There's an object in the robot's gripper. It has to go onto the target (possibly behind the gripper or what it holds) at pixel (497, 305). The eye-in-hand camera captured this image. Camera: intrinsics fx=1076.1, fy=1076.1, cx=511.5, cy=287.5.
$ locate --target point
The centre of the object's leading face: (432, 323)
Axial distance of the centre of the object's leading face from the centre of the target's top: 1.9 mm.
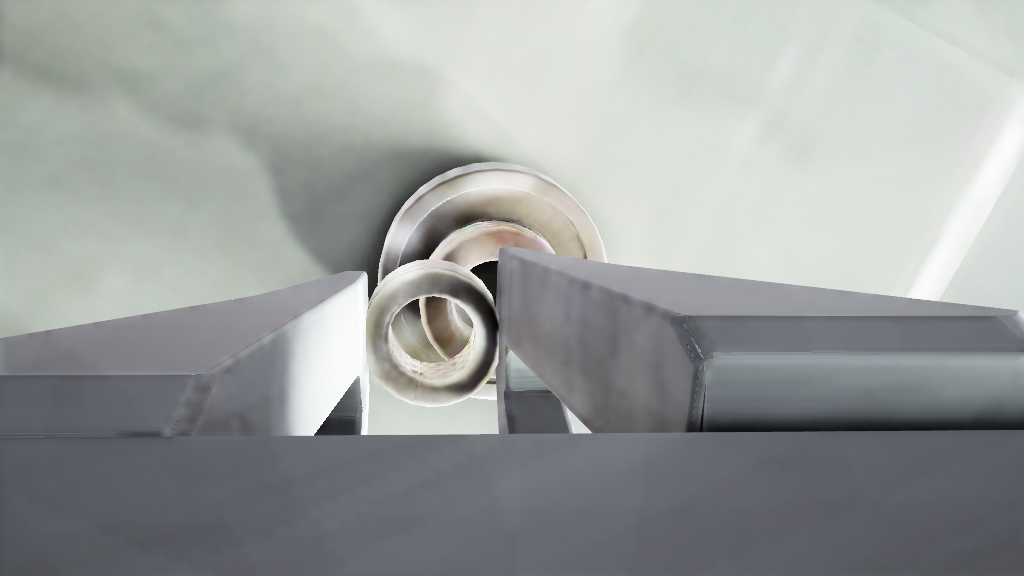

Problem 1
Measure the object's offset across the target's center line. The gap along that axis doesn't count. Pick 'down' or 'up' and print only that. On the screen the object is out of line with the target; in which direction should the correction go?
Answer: up
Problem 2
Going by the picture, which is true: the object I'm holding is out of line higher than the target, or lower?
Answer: lower
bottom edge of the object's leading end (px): (433, 387)
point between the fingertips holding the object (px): (432, 311)
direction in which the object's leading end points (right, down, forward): [-0.08, -0.19, 0.98]
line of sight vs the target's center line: 12°
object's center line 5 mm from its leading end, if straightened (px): (432, 332)
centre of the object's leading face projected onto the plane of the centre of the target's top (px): (432, 319)
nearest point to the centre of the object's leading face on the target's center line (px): (498, 308)
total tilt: 1°
